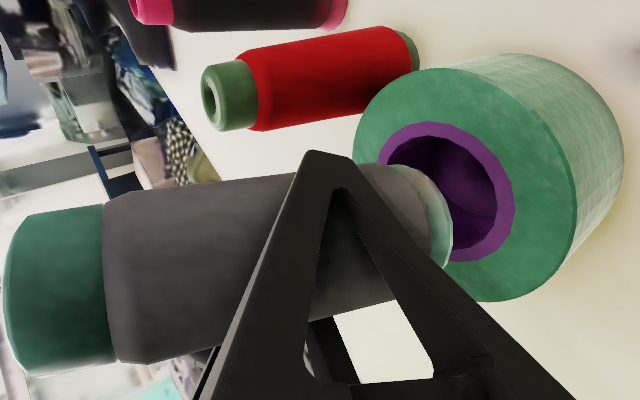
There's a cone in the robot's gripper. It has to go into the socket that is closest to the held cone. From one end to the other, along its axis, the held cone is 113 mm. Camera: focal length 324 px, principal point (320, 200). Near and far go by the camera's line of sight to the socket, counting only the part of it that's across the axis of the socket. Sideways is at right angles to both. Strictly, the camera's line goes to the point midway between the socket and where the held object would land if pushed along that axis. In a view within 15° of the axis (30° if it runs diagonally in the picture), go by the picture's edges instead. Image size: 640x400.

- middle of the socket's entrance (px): (432, 194)
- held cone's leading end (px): (400, 224)
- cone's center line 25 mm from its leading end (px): (348, 232)
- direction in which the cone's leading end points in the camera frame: [0.87, -0.07, 0.49]
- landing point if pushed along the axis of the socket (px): (435, 204)
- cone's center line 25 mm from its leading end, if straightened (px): (354, 251)
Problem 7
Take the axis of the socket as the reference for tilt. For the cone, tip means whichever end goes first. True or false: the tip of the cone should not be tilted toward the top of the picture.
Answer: False
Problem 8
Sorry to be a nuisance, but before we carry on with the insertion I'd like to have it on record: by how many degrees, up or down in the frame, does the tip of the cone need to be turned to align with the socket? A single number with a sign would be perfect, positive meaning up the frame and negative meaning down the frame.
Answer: +16°
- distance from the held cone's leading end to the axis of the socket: 4 mm
